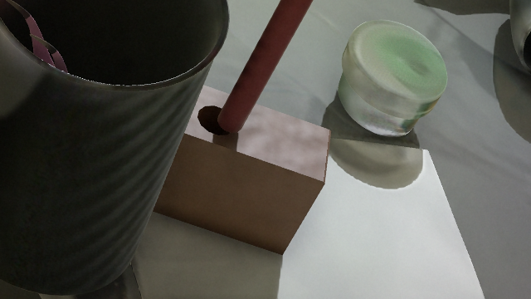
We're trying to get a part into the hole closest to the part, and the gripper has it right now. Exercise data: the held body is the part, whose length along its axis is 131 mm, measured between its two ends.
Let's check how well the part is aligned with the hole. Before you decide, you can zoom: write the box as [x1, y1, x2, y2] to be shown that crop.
[180, 70, 290, 180]
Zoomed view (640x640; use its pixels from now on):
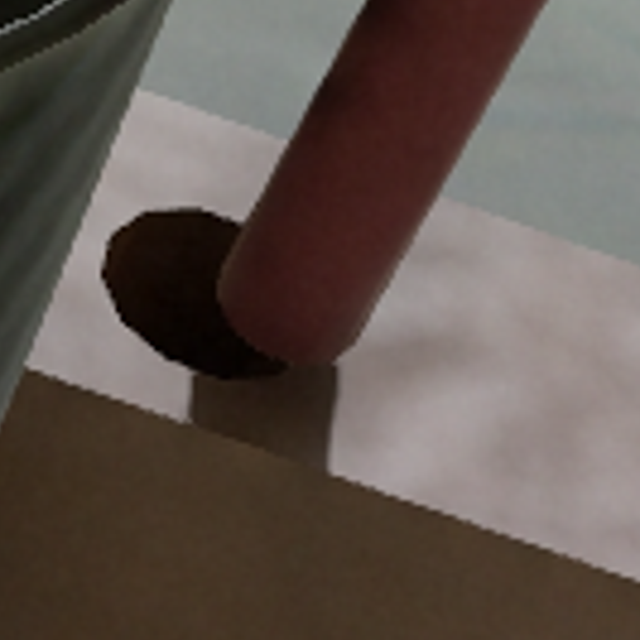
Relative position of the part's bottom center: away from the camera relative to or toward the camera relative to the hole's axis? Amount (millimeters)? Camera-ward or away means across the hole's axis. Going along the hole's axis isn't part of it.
0 mm
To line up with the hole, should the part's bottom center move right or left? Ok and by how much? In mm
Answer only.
left, 4 mm
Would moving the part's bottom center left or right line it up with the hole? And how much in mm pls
left, 4 mm
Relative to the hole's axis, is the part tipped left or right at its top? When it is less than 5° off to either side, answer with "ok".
ok
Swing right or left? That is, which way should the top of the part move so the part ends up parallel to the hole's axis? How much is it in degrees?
left, 1°
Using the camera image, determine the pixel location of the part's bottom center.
[281, 317]
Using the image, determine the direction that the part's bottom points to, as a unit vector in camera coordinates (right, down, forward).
[-0.37, 0.63, 0.68]
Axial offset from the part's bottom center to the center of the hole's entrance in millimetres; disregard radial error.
1 mm
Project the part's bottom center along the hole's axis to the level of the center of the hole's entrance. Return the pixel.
[274, 331]
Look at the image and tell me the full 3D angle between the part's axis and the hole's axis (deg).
1°
